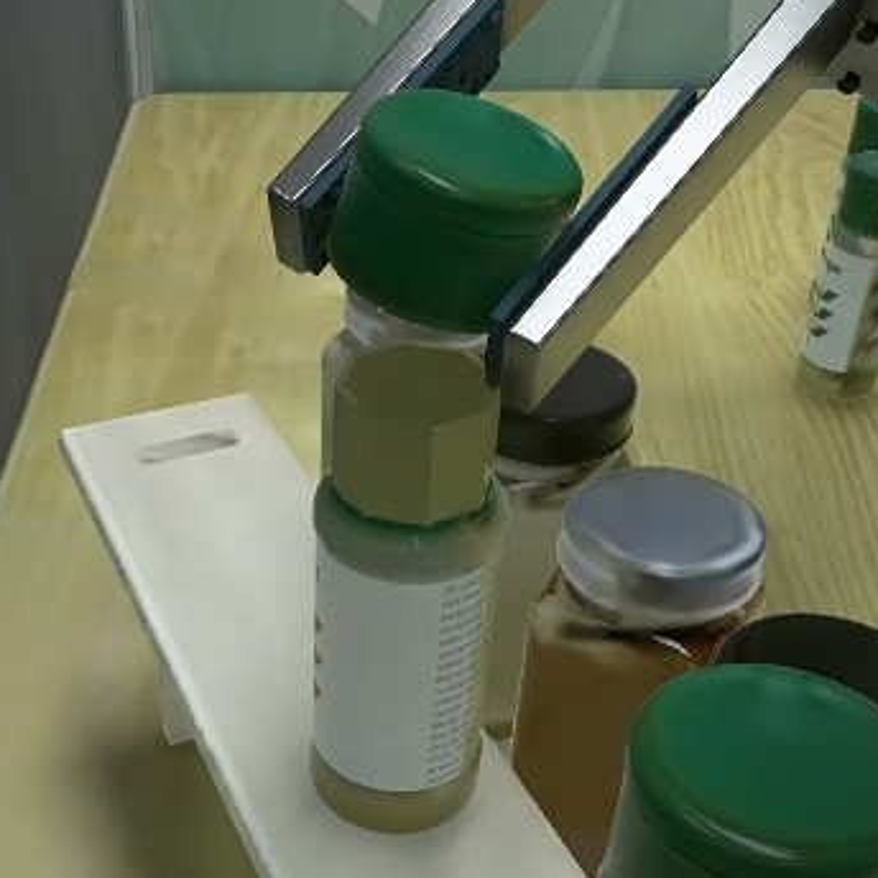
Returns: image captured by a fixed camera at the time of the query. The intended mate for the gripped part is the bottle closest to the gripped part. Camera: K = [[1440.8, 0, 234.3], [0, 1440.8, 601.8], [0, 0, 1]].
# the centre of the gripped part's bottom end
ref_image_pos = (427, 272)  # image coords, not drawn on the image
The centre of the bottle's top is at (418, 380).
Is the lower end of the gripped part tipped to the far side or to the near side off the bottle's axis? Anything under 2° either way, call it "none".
far side

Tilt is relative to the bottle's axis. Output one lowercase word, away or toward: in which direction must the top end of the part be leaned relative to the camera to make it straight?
away

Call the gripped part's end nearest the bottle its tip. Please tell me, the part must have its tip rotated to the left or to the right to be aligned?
To the right.

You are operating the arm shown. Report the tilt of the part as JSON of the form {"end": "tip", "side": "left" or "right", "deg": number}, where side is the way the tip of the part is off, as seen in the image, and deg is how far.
{"end": "tip", "side": "left", "deg": 15}

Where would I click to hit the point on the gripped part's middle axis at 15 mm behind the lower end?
(458, 189)

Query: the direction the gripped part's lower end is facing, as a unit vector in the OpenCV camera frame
[-0.22, 0.70, 0.68]

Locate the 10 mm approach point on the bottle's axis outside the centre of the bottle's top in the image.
(422, 328)

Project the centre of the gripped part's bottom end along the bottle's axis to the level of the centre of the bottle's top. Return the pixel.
(420, 382)

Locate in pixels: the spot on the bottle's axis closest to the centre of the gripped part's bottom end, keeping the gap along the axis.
(426, 271)

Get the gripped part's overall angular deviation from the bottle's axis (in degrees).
15
